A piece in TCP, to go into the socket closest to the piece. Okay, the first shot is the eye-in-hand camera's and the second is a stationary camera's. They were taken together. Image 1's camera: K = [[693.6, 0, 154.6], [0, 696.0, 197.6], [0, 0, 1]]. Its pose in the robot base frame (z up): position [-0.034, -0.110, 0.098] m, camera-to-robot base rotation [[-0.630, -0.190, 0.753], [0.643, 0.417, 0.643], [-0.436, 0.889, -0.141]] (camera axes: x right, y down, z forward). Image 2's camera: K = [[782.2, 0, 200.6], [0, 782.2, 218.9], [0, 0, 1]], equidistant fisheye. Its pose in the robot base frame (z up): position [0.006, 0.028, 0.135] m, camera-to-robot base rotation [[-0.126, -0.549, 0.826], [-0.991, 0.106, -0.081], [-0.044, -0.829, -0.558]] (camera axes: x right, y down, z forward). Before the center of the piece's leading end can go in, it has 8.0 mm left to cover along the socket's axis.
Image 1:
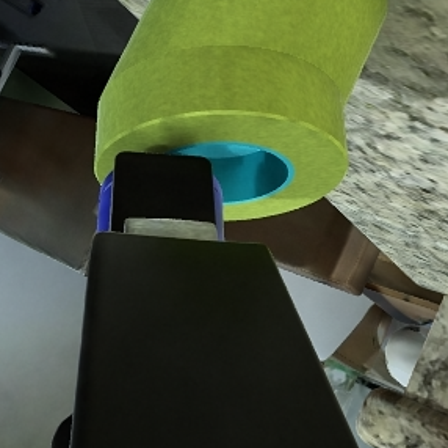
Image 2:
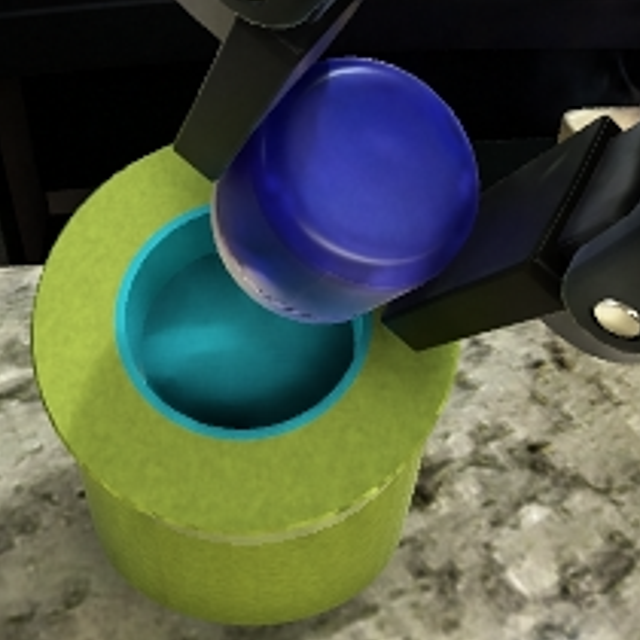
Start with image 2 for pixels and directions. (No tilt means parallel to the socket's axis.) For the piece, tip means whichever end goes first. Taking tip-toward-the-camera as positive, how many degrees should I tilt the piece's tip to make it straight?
10.8 degrees
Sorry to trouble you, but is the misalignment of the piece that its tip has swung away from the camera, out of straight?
Yes
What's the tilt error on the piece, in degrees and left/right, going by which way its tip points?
17.0° left
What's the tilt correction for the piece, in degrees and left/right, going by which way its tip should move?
17.0° right
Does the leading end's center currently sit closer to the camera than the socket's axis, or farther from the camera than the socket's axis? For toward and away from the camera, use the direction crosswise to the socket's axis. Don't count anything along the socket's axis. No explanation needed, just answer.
Farther
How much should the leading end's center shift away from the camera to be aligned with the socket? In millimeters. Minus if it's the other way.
-11
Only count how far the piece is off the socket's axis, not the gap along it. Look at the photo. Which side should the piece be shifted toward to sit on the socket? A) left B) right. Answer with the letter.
A
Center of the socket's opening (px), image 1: (219, 176)
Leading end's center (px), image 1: (161, 198)
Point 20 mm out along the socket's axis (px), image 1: (220, 249)
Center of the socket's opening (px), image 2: (242, 312)
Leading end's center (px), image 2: (314, 218)
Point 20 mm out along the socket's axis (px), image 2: (235, 254)
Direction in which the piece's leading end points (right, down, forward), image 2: [-0.20, 0.29, 0.94]
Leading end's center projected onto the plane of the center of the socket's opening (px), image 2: (313, 243)
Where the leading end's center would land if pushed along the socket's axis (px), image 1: (161, 169)
